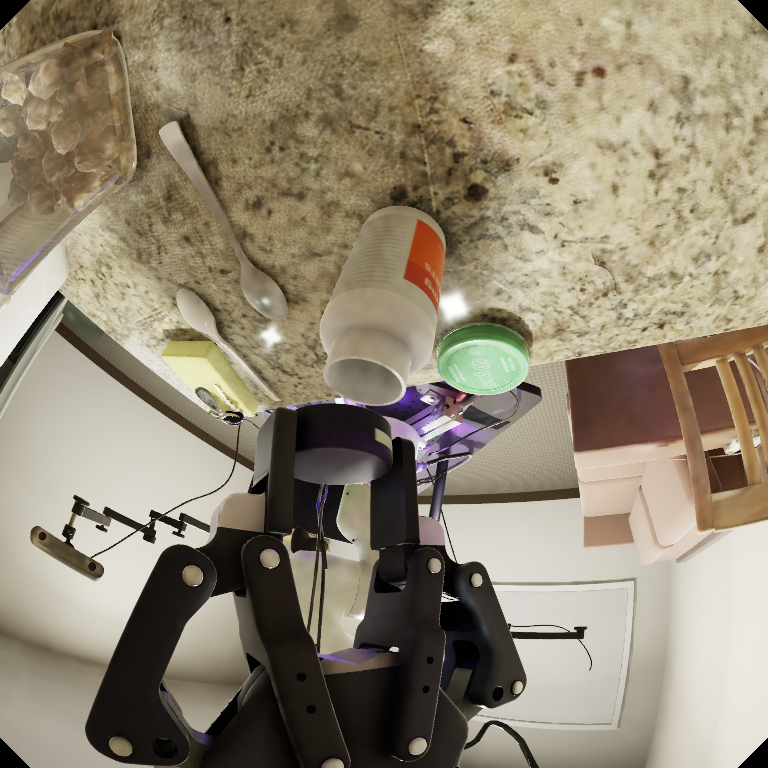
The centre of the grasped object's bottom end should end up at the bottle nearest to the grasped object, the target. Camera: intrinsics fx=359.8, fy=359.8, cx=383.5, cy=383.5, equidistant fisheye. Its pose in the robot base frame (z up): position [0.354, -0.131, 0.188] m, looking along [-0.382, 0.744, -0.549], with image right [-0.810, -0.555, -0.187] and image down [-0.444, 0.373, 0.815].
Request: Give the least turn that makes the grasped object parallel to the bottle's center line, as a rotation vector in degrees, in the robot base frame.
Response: [-7, 11, 0]
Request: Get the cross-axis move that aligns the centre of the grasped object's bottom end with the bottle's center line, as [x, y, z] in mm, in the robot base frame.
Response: [-6.9, 1.6, 0.0]
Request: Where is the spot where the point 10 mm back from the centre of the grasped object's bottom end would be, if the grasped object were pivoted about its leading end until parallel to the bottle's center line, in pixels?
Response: (327, 456)
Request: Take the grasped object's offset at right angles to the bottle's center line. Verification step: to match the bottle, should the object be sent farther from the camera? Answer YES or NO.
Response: YES
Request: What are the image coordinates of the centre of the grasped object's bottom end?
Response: (334, 430)
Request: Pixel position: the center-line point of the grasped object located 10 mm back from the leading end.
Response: (334, 456)
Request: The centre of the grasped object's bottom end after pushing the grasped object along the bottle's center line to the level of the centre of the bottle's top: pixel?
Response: (351, 373)
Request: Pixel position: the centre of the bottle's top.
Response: (363, 383)
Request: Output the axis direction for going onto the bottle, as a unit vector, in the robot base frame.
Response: [0.00, 0.00, -1.00]
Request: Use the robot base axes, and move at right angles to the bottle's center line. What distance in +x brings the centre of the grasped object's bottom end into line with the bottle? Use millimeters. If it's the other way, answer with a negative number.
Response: -6.9
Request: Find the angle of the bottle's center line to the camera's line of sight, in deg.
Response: 57.4
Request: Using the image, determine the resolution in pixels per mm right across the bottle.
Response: 2.5
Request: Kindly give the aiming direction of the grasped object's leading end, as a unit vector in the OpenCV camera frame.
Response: [-0.04, -0.84, 0.55]
